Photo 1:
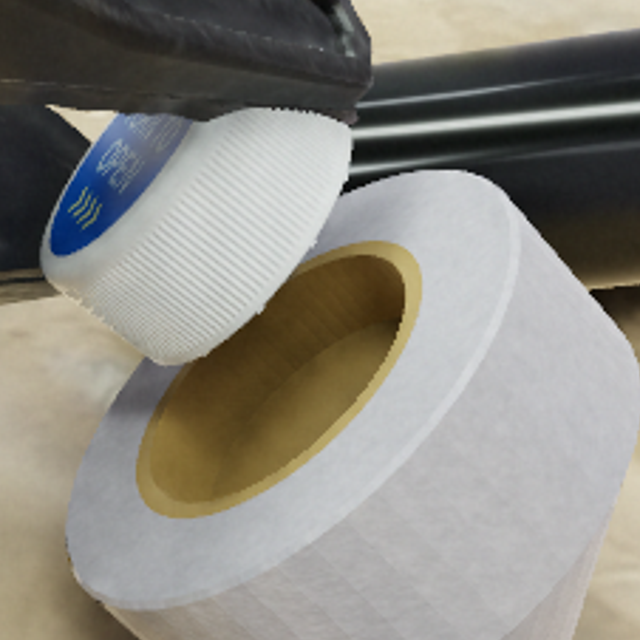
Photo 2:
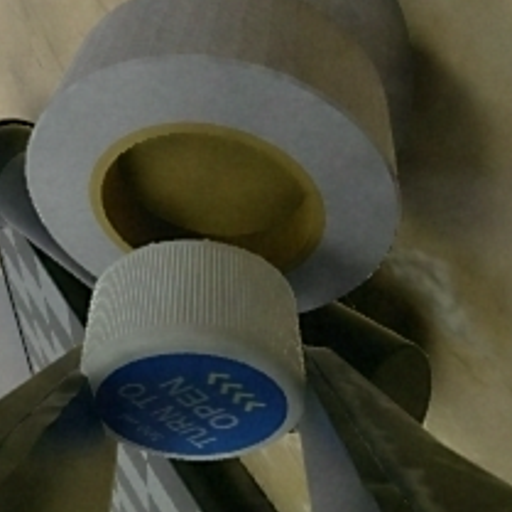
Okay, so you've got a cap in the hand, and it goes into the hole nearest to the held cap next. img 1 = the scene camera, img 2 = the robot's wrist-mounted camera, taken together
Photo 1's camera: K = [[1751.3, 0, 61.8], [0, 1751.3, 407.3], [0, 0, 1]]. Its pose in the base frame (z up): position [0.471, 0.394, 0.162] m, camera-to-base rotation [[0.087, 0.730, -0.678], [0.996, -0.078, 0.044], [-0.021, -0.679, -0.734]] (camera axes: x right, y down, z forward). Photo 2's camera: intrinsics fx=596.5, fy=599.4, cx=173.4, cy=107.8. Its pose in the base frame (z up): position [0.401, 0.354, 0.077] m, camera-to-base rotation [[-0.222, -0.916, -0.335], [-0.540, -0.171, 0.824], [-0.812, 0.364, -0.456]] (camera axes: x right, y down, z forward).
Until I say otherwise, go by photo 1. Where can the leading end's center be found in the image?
(247, 241)
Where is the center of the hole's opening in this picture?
(272, 375)
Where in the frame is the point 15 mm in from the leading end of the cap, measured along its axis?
(132, 152)
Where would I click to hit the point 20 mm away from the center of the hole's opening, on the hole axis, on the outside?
(136, 236)
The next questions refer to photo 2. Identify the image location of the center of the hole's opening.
(203, 213)
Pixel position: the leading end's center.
(193, 307)
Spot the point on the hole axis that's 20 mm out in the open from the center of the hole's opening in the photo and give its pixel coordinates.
(179, 337)
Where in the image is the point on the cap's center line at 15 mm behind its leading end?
(190, 406)
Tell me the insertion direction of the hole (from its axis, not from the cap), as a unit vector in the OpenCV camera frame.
[0.18, -0.62, 0.76]
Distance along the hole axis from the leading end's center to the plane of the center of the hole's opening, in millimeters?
8.2 mm
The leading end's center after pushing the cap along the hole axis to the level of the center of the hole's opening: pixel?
(201, 262)
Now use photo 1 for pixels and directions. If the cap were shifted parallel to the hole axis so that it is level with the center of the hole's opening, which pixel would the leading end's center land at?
(298, 296)
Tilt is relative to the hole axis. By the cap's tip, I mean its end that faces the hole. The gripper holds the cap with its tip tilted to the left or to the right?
The tip is tilted to the right.
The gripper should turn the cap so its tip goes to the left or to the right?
So the tip goes to the left.
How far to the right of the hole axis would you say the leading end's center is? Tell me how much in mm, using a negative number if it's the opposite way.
+7.2
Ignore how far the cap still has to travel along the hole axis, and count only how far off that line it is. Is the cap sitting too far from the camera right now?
Yes
